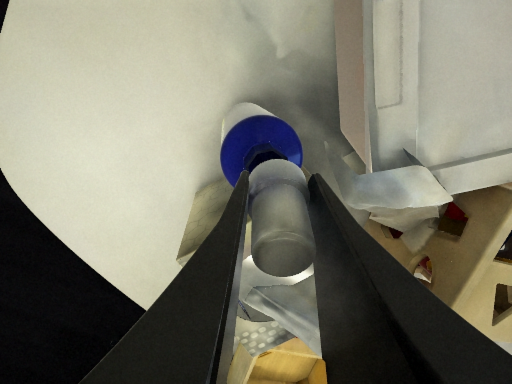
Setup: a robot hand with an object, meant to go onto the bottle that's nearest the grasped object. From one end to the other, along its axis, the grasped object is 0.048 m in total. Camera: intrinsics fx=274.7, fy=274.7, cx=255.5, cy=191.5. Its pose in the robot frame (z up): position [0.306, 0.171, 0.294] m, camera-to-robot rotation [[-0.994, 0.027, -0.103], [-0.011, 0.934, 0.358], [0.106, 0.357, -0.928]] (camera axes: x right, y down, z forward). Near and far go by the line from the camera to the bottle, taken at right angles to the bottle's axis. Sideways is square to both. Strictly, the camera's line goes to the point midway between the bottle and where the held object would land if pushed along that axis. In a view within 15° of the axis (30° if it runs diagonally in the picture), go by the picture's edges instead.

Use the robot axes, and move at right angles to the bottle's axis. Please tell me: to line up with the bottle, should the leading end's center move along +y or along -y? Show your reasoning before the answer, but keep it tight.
Move right ≈ -0.3 mm, along [-0.88, -0.47, 0.00]
Move to the far side ≈ -5.3 mm, along [-0.47, 0.88, 0.00]
y: -0.3 × -0.47 + -5.3 × 0.88 = -4.5 mm
Answer: -y

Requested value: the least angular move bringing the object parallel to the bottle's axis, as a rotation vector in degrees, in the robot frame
[12, -6, 0]

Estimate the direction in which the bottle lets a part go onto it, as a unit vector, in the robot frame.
[0.00, 0.00, -1.00]

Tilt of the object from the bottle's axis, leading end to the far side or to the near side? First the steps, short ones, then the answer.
Leading end at [276, 185]
30 mm back along its center line: [281, 224]
If it were straight, that would be at [290, 211]
The difference has a component of 8.6 px to the far side
At about 2.25 px/mm, that's 8.6 / 2.25 = 3.8 mm
Its tail end leans asin(3.8 / 30) = 7° that way, so its leading end points to the near side
Answer: Near side

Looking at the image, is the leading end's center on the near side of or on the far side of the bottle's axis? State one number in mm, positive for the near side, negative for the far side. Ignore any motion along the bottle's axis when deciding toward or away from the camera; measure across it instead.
-5.3

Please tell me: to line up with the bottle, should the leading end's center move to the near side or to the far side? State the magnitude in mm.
5.3 mm to the near side

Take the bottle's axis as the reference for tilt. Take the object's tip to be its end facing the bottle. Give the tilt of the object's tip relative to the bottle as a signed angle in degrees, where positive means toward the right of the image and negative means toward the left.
+11°

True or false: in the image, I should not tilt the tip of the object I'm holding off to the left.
False
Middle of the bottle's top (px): [268, 170]
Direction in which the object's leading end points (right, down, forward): [0.00, -0.54, 0.84]
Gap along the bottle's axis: 10.5 mm
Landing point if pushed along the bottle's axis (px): [273, 178]
